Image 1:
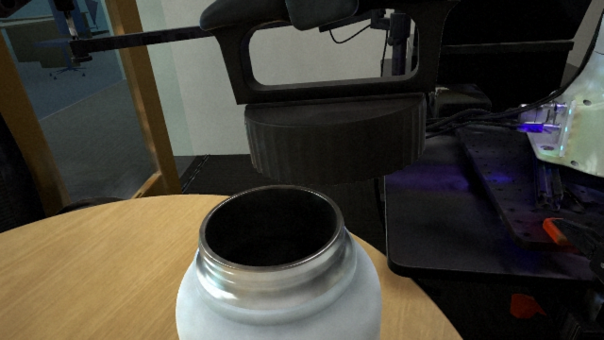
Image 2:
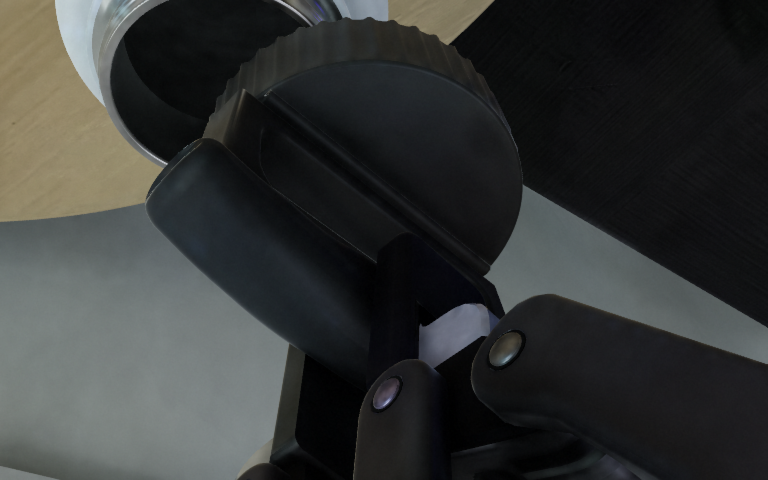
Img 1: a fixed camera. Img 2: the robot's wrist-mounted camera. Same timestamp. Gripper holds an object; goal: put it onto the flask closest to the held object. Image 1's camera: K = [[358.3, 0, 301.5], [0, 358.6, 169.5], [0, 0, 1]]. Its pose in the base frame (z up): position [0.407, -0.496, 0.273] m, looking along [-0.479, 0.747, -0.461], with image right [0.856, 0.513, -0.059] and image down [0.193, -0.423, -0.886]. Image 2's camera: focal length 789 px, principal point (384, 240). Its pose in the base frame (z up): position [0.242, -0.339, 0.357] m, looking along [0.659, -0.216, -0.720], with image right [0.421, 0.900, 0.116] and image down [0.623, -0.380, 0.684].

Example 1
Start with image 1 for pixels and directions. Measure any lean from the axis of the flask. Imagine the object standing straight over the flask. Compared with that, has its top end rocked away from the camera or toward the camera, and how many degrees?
Away from the camera, 4 degrees.

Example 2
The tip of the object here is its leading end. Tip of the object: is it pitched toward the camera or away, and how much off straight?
Toward, 4°

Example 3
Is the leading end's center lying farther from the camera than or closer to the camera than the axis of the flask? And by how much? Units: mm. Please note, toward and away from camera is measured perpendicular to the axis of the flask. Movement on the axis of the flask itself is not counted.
Farther, 12.7 mm

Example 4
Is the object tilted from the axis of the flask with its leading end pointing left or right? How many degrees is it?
Right, 4°

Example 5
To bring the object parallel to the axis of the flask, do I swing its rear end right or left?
Right
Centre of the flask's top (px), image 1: (272, 219)
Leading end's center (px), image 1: (336, 148)
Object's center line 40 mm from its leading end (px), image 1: (326, 45)
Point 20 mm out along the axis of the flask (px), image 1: (266, 176)
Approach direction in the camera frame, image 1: [0.06, 0.89, 0.46]
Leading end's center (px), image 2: (356, 158)
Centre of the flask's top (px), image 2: (224, 94)
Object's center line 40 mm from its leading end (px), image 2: (372, 270)
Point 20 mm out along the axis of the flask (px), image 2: (221, 143)
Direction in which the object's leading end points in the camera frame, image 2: [-0.10, -0.61, 0.78]
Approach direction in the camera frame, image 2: [-0.12, -0.68, 0.72]
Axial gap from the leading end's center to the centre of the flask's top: 23.8 mm
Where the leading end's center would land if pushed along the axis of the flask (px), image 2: (347, 100)
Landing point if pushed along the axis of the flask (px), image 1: (336, 198)
